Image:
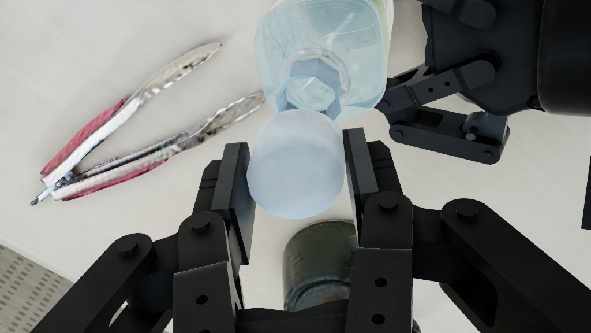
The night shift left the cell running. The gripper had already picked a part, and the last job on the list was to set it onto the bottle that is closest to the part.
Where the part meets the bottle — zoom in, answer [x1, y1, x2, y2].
[230, 40, 400, 210]
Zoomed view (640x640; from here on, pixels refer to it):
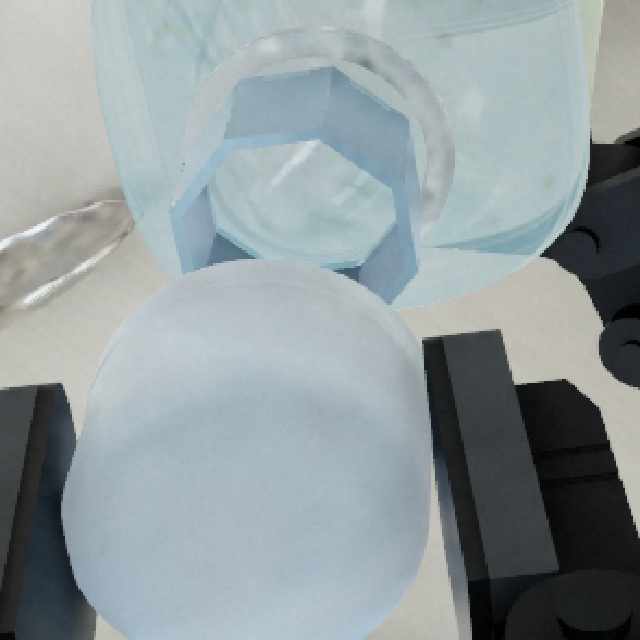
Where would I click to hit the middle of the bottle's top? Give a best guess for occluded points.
[294, 242]
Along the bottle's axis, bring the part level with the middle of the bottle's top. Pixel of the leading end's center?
[292, 243]
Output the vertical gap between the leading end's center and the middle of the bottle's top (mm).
34.5 mm
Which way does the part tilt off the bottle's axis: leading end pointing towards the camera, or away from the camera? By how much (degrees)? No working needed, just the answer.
away, 2°
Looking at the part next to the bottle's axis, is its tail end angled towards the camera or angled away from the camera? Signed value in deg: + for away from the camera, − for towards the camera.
-2
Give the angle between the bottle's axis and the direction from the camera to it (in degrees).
27°
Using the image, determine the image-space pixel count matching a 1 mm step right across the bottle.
9.3
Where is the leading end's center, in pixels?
[262, 412]
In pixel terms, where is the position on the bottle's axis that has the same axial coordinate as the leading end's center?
[264, 410]
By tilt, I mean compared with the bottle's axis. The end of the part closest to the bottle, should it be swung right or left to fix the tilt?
It should be swung right.
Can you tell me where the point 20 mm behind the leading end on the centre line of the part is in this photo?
[264, 532]
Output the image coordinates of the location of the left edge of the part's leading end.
[90, 390]
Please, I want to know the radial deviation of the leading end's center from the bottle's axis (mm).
0.3 mm
